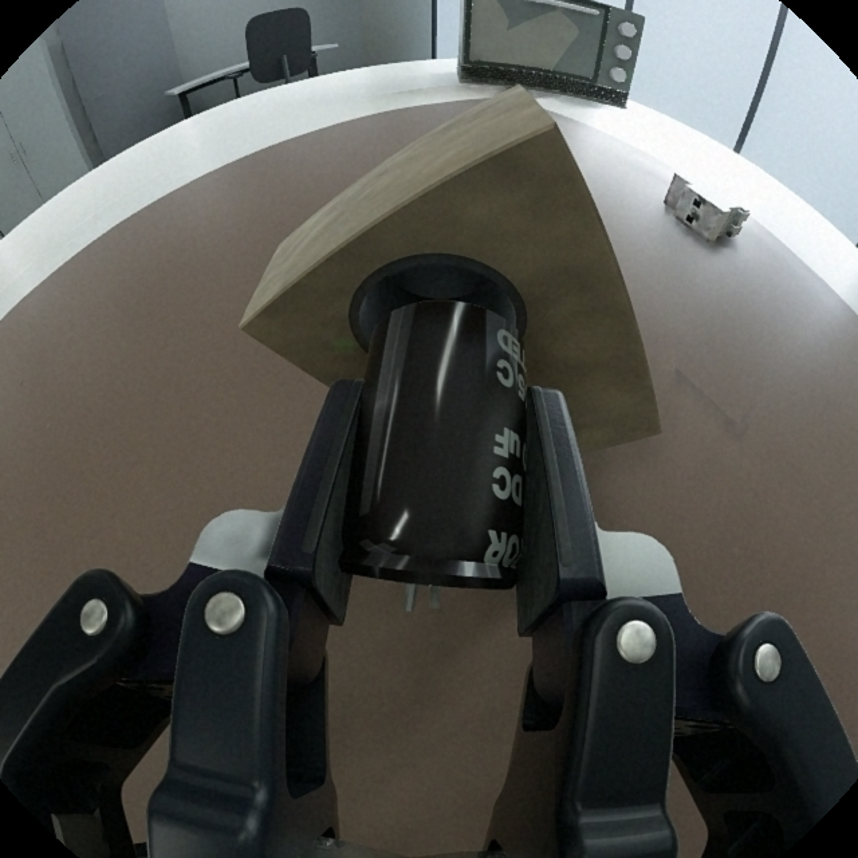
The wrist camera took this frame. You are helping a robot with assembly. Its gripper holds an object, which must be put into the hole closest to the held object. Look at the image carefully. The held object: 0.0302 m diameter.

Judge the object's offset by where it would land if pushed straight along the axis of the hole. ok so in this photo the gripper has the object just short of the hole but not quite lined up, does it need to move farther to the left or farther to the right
farther to the left
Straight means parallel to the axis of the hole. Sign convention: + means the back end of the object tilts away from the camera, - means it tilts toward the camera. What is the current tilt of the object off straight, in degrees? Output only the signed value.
+7
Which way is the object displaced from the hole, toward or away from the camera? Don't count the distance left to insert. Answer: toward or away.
away
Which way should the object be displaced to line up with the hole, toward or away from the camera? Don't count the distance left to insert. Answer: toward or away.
toward
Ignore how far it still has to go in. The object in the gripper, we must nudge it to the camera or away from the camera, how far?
To the camera, 2 mm.
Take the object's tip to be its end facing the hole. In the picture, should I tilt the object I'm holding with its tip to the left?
Yes
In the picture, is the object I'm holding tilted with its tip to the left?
No
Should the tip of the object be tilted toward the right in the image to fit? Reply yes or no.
no
